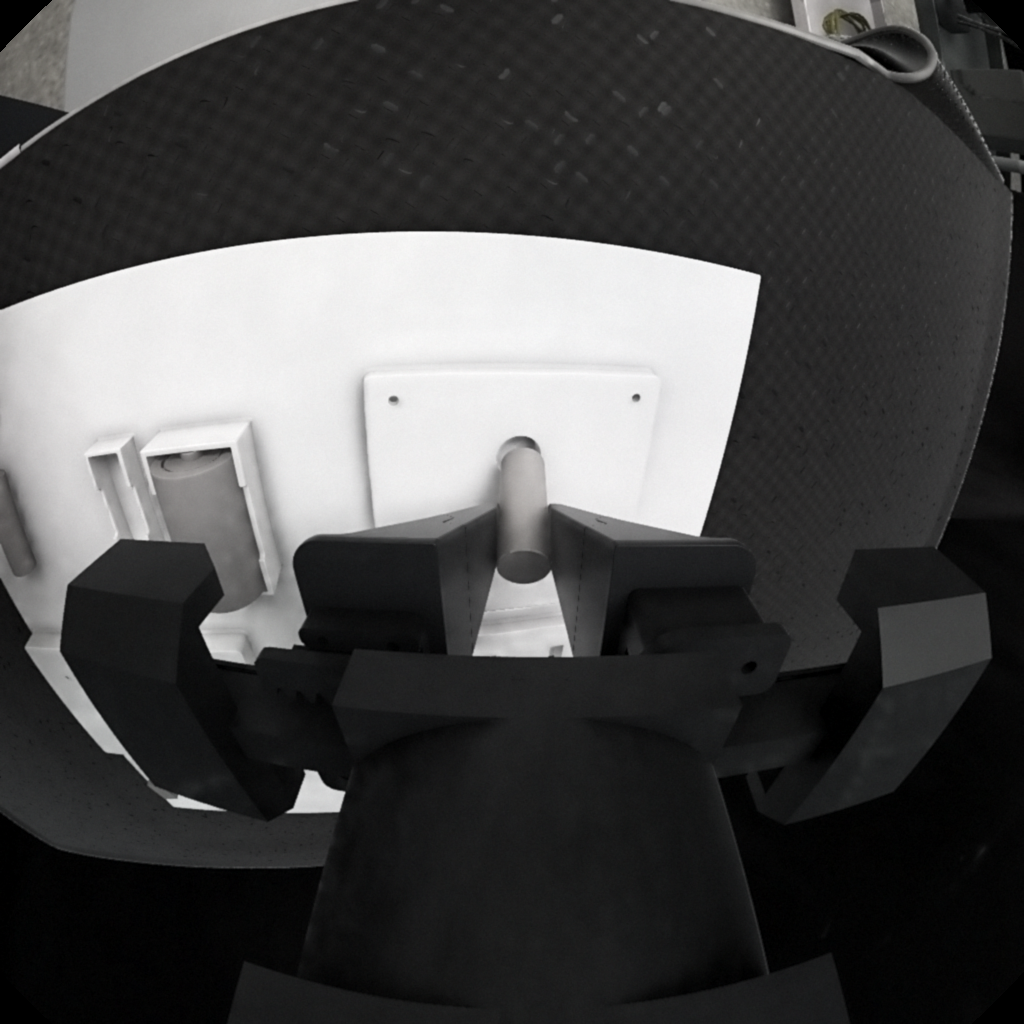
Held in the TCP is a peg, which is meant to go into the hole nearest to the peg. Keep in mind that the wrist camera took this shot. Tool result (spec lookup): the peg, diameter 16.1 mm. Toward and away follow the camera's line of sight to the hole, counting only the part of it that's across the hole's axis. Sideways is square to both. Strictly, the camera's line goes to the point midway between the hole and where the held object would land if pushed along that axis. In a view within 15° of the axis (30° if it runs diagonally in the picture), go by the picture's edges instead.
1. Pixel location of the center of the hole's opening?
[518, 457]
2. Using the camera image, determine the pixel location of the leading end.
[522, 464]
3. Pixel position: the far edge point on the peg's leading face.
[532, 480]
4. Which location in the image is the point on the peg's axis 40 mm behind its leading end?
[523, 544]
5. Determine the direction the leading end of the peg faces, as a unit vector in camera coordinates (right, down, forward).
[0.01, -0.68, 0.73]
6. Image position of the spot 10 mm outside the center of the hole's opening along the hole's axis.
[525, 469]
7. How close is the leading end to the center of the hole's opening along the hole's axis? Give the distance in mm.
5.4 mm
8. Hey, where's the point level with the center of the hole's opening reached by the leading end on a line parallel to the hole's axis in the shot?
[519, 458]
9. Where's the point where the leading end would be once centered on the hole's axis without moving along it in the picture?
[522, 463]
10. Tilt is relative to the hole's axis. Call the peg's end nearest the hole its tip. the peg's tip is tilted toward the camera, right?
yes
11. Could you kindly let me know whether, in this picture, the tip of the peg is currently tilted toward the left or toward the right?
The tip is tilted toward the right.
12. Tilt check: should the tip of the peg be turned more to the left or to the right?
left
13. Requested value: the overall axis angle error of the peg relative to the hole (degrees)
17°
